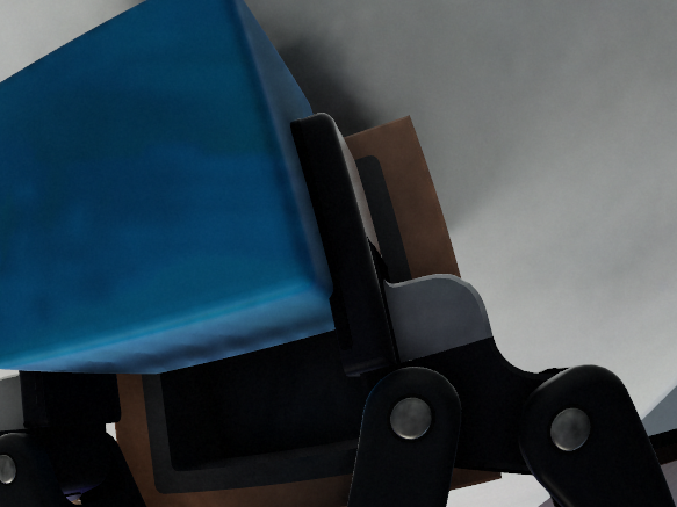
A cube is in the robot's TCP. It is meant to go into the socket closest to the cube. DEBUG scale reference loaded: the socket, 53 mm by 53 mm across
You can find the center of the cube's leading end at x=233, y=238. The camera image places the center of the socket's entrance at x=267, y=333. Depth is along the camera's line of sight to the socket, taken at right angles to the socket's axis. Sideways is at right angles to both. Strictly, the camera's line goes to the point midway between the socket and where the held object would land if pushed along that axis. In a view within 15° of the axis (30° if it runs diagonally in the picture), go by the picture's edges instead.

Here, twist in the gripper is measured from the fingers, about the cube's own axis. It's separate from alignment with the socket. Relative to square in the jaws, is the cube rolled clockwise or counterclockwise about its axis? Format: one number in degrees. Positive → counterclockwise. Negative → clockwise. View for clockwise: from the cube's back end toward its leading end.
1.2
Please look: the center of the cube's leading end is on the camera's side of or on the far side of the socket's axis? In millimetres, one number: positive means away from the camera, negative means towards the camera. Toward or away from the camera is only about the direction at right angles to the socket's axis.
15.5
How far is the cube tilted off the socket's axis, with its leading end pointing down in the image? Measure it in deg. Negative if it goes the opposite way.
-1.5
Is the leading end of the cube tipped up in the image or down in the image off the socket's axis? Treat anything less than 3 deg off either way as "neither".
neither
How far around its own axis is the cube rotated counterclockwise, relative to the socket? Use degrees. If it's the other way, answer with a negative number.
1.9
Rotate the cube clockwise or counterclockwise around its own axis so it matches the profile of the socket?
Clockwise
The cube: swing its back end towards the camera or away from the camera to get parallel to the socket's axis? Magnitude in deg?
1.4 deg away
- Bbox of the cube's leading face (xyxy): [122, 100, 374, 375]
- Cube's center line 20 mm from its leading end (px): x=192, y=215
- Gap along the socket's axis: 2.8 mm
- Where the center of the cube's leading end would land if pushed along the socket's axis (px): x=237, y=241
